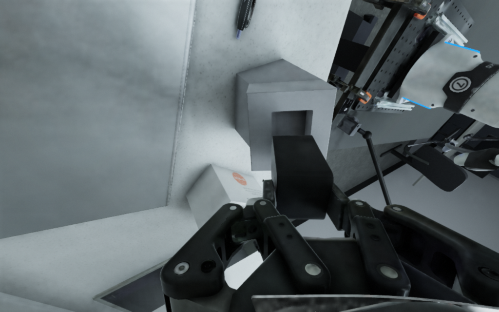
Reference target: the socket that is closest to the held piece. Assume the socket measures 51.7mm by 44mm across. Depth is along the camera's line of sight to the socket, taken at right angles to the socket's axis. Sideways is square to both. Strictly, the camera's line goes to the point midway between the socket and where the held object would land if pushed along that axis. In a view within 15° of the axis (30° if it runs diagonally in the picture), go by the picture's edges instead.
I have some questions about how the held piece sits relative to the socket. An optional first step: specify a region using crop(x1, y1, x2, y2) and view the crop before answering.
crop(230, 60, 390, 220)
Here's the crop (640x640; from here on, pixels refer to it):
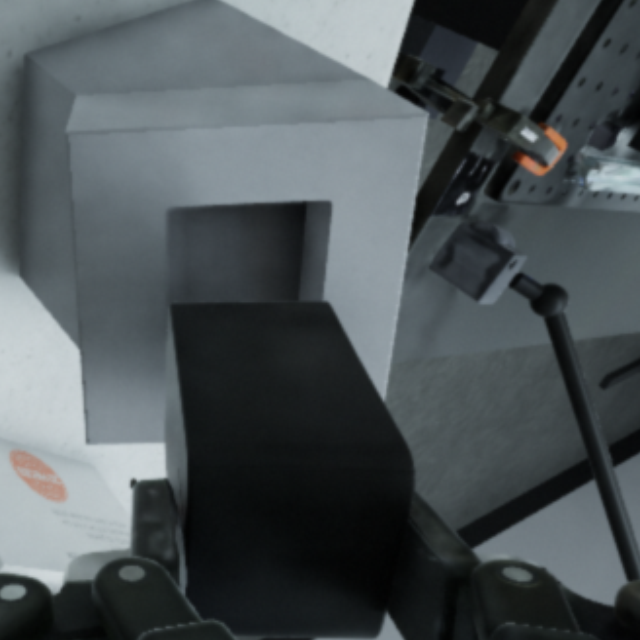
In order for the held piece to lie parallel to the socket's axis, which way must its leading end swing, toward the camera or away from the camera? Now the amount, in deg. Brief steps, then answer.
If it were straight, the held piece would be seen about 30° from end-on
It's seen about 30° from end-on
Its tail end leans 30 - 30 = 0°
Answer: 0°
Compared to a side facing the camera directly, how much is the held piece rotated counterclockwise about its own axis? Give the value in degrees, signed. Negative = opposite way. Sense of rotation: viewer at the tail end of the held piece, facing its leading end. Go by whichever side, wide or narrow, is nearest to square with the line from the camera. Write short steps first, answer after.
Across its leading end, its midline runs from (165,372) to (314,372)
Square to the camera, that would run from (167,390) to (313,354)
So it's rolled about 16° clockwise
Answer: -16
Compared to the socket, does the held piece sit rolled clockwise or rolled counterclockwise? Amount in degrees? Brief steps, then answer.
Across its leading end, its midline runs from (165,372) to (314,372)
Matched to the socket, that would run from (165,374) to (314,370)
So it's rolled about 2° clockwise
Answer: Clockwise, 2°
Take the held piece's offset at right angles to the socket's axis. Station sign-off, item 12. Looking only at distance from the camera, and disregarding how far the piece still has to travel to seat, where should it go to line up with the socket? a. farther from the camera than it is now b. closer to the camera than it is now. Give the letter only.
b
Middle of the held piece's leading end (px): (239,372)
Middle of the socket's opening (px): (244,293)
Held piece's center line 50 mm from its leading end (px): (268,484)
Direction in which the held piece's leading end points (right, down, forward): [0.05, -0.50, 0.86]
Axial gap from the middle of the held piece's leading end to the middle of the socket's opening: 18.4 mm
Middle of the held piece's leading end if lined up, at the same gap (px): (253,320)
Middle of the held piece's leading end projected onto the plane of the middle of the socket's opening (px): (231,342)
